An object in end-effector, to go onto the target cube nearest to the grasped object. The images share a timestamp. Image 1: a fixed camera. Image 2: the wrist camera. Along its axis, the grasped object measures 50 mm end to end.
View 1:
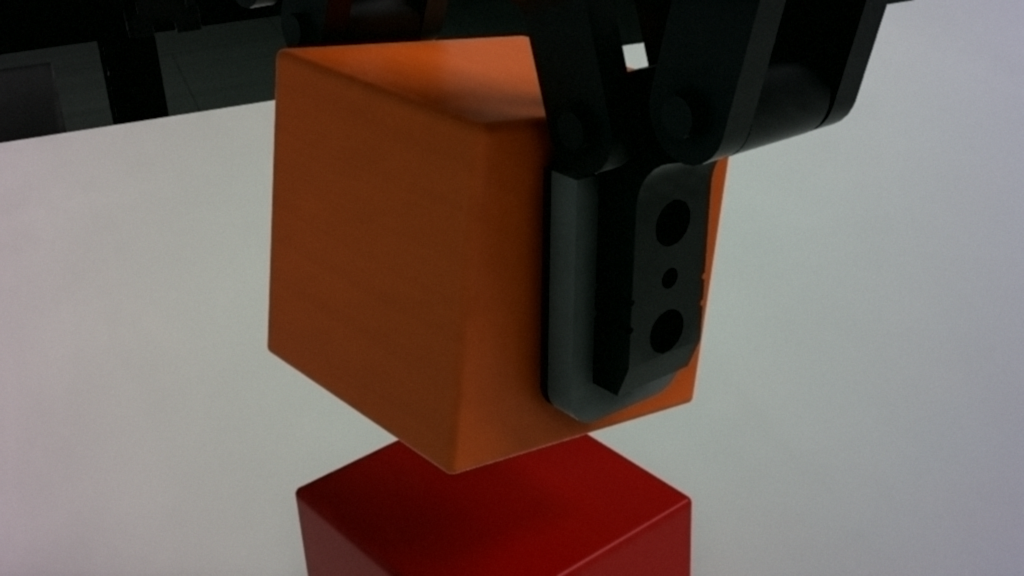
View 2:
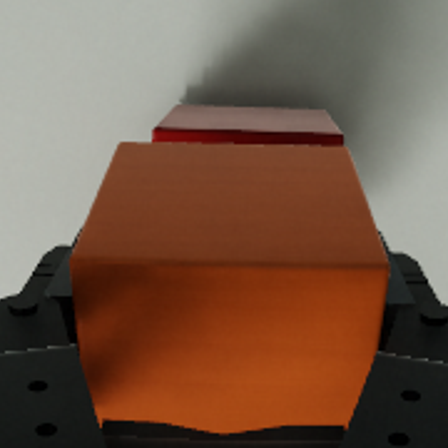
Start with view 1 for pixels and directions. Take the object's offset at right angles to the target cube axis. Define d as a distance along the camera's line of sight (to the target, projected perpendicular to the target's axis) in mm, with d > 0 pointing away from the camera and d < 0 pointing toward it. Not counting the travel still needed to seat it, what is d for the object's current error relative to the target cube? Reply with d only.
-4
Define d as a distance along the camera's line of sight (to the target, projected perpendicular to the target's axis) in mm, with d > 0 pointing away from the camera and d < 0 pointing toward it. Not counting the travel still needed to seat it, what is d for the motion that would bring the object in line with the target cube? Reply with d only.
4
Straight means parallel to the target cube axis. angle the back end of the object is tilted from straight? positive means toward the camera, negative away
-8°
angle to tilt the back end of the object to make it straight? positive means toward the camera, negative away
+8°
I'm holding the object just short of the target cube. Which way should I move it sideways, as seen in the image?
Right.
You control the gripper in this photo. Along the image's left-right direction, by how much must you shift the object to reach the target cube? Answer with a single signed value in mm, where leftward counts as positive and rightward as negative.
-1 mm
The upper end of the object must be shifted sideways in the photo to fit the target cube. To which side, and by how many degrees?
Left, 8°
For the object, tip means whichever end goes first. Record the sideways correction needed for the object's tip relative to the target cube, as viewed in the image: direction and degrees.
Right, 8°
